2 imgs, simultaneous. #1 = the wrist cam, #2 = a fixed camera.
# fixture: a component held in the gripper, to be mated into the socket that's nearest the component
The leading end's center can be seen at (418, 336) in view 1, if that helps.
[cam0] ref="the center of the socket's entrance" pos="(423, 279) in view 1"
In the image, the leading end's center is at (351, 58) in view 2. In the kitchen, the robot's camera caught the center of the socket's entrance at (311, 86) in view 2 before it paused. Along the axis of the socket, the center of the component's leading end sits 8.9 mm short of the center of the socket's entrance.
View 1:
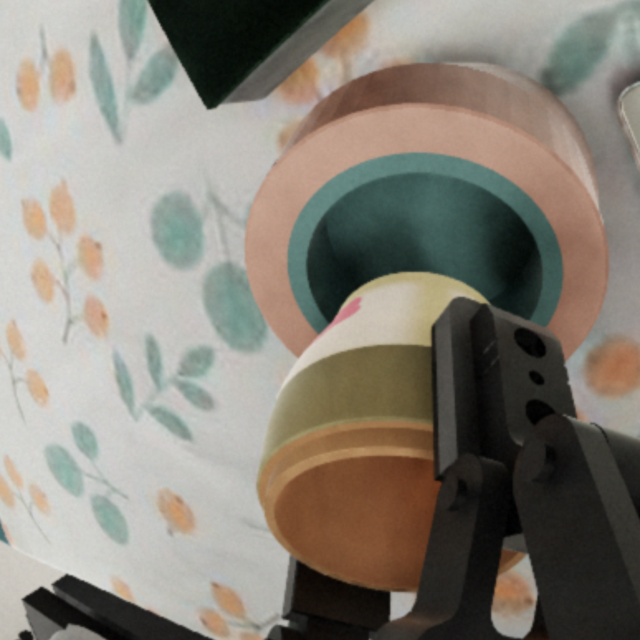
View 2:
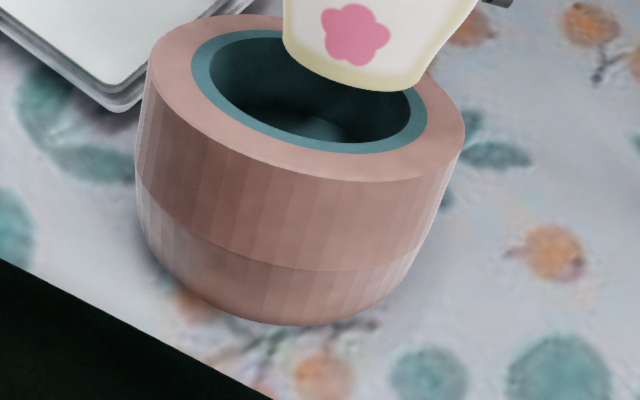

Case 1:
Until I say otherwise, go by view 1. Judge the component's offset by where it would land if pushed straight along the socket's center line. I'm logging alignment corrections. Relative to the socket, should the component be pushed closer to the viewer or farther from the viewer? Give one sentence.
It should be pushed closer to the viewer.
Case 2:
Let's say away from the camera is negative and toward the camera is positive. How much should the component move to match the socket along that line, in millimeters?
+10.5 mm
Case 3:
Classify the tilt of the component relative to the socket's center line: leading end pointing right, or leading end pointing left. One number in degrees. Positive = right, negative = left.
-2
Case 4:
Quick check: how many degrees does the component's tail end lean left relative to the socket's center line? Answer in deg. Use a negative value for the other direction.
-2
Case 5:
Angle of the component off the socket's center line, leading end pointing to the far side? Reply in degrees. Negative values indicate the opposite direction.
-2
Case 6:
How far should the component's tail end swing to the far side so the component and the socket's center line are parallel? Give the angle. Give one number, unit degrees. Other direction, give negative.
-2
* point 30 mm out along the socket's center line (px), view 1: (410, 361)
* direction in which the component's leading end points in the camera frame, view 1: [0.09, -0.48, 0.88]
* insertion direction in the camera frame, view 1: [0.12, -0.44, 0.89]
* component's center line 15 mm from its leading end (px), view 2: (366, 8)
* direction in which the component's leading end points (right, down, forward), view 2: [-0.26, 0.82, 0.50]
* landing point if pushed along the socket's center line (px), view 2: (343, 85)
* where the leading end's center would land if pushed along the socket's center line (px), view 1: (421, 313)
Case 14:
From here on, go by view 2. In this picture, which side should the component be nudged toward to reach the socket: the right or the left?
It should be nudged toward the left.
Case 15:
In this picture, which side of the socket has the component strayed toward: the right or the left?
It has strayed toward the right.
